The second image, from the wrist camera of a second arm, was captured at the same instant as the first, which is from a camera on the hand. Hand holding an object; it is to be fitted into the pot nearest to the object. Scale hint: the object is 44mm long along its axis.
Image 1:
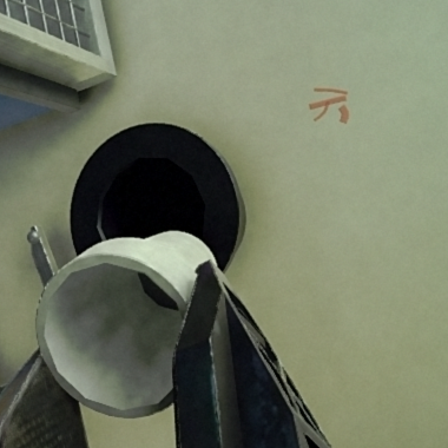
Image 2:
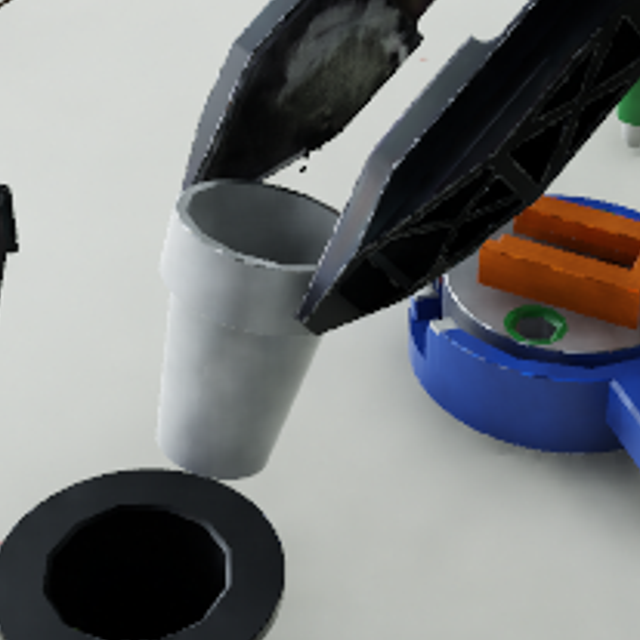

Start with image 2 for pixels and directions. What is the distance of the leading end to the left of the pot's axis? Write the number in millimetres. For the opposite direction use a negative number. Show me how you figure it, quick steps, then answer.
Leading end at (212, 446), pot at (137, 570)
Gap along the axis ≈ 13.2 mm
Pushed straight in, it lands at (214, 504)
Its miss has a component of 78.4 px to the right
Scale that way ≈ 5.8 px/mm
Offset = 78.4 / 5.8 = 13.5 mm
Final answer: -13.5
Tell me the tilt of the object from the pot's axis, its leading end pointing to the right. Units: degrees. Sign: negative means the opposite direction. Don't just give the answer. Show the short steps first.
Leading end at (212, 446)
30 mm back along its center line: (252, 296)
If it were straight, that would be at (209, 308)
The difference has a component of 43.9 px to the right
At about 5.96 px/mm, that's 43.9 / 5.96 = 7.4 mm
Its rear end leans asin(7.4 / 30) = 14° that way, so its leading end points to the left
Final answer: -14
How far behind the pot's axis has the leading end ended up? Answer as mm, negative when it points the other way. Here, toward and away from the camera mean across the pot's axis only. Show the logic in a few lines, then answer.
Image 2: leading end at (212, 446), pot at (137, 570)
Image 1: leading end at (177, 271), pot at (148, 216)
Let g be the gap along the axis, d the offset away from image 2's camera, and s the offset to the right in image 2
s ≈ 13.5 mm
In image 2 it looks 19.2 mm out along the axis: 0.71 g + 0.71 d - 0.02 s = 19.2
In image 1 it looks -7.7 mm out along the axis: 0.44 g - 0.9 d - 0.04 s = -7.7
Solving: g = 13.1 mm, d = 14.3 mm
Final answer: +14.3
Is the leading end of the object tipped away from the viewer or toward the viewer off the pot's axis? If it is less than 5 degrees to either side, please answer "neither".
toward
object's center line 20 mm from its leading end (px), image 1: (152, 297)
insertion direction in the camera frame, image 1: [0.50, 0.02, 0.87]
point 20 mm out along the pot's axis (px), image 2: (133, 480)
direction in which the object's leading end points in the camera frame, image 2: [-0.25, 0.93, 0.27]
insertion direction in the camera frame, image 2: [-0.02, 0.90, 0.44]
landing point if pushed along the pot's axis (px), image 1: (197, 269)
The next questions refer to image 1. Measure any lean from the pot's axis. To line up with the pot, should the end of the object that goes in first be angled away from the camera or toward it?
toward
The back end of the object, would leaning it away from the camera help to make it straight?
Yes
